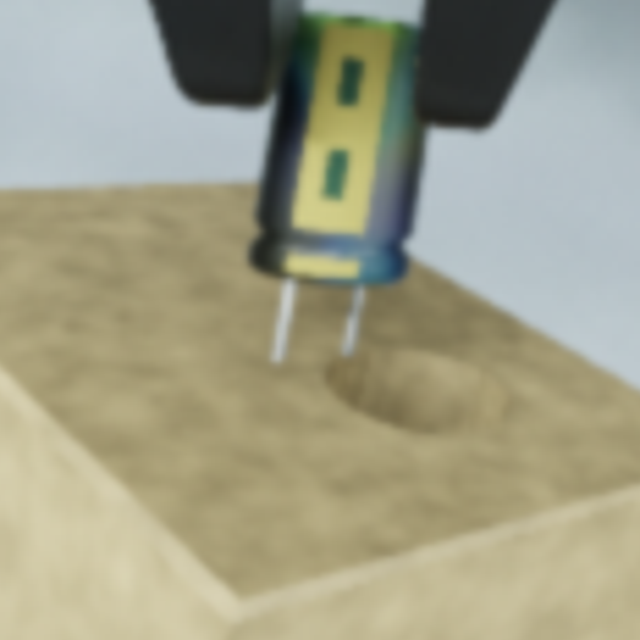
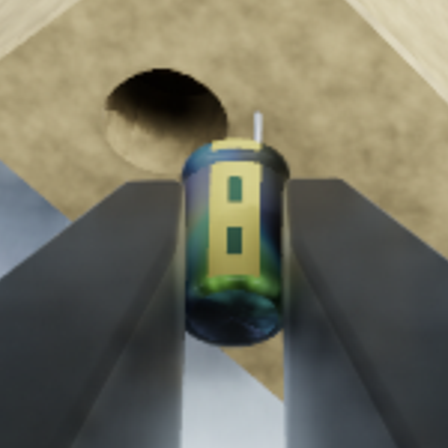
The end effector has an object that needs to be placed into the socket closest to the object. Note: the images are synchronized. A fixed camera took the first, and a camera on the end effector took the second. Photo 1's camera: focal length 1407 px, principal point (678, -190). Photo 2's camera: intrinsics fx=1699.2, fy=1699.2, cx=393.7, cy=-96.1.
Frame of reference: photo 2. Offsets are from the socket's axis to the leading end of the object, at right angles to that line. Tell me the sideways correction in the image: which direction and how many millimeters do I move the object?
Left, 6 mm
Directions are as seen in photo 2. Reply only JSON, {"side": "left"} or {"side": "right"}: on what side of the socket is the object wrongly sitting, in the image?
{"side": "right"}
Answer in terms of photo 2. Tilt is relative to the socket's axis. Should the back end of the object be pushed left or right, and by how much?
Left, 7°
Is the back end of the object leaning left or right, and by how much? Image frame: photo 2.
Right, 7°
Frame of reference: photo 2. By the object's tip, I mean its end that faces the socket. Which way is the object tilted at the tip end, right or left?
Left
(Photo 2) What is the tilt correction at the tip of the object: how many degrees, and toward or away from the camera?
10° away from the camera
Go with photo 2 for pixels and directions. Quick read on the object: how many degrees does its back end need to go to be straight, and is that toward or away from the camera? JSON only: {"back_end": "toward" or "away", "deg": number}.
{"back_end": "toward", "deg": 10}
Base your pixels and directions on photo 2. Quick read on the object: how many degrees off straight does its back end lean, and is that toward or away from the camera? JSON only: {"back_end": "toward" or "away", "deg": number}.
{"back_end": "away", "deg": 10}
